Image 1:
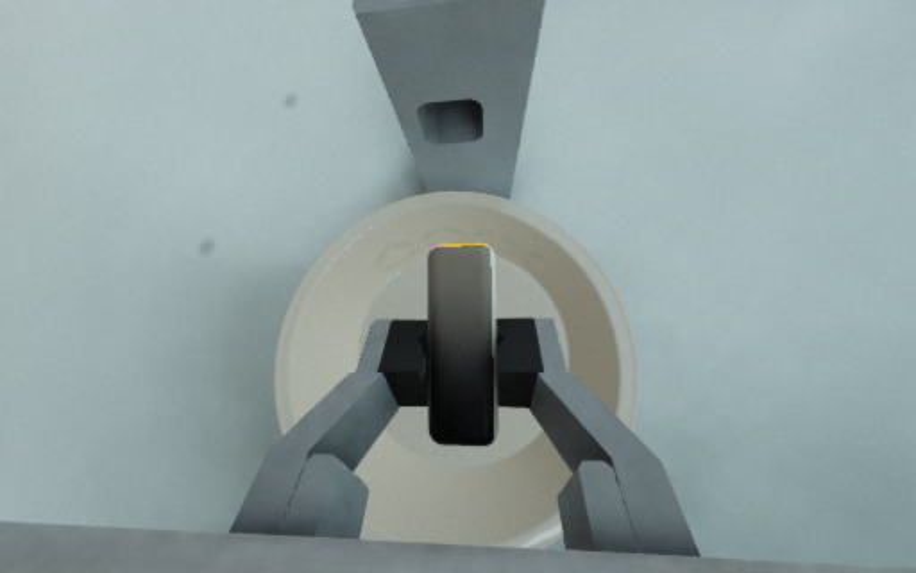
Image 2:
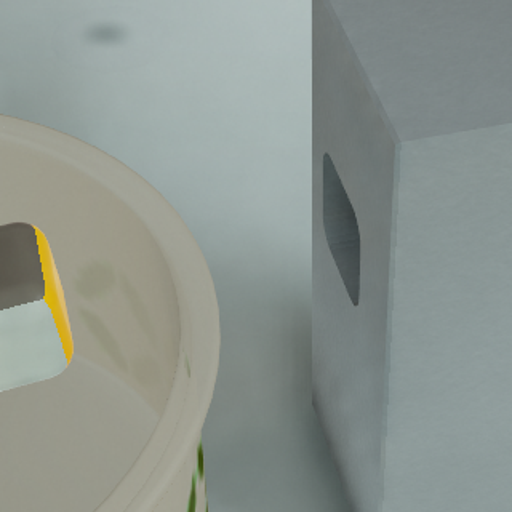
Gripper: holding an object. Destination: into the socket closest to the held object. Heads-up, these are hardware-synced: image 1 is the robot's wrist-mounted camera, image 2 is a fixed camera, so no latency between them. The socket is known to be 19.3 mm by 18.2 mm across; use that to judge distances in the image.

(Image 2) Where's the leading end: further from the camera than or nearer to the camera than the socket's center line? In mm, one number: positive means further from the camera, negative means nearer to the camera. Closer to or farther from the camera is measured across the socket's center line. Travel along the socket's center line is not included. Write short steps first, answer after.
Image 2: leading end at (60, 292), socket at (340, 229)
Image 1: leading end at (462, 247), socket at (451, 124)
Let g be the gap along the axis, d the offset away from image 2's camera, and s the offset downward in image 2
s ≈ 1.3 mm
In image 2 it looks 38.4 mm out along the axis: 0.98 g + 0.21 d = 38.4
In image 1 it looks 2.5 mm across the axis (right is positive): -0.64 d + 0.77 s = 2.5
Solving: g = 39.7 mm, d = -2.3 mm
=> -2.3
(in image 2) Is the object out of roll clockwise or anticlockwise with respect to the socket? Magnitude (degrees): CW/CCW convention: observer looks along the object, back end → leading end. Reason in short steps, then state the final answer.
Across its leading end, its midline runs from (48, 253) to (72, 329)
Matched to the socket, that would run from (48, 253) to (72, 330)
So it's rolled about 0°
=> 0°
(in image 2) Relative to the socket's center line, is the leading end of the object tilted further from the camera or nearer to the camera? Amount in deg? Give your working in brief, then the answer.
If it were straight, the object would be seen about 89° from end-on
It's seen about 93° from end-on
Its back end leans 93 - 89 = 4° further from the camera, so its leading end points nearer to the camera
=> nearer, 4°
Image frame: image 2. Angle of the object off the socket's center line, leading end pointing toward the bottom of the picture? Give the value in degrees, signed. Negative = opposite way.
-3
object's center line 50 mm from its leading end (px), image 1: (464, 429)
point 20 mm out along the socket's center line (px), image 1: (452, 184)
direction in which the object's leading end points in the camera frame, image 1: [-0.01, -1.00, 0.07]
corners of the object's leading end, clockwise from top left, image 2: (40, 213), (64, 289), (80, 372), (56, 295)
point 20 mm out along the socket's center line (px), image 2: (203, 255)
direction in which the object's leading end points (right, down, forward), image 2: [0.94, -0.24, 0.26]
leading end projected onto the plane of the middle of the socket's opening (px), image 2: (345, 237)
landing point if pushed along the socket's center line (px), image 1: (459, 121)
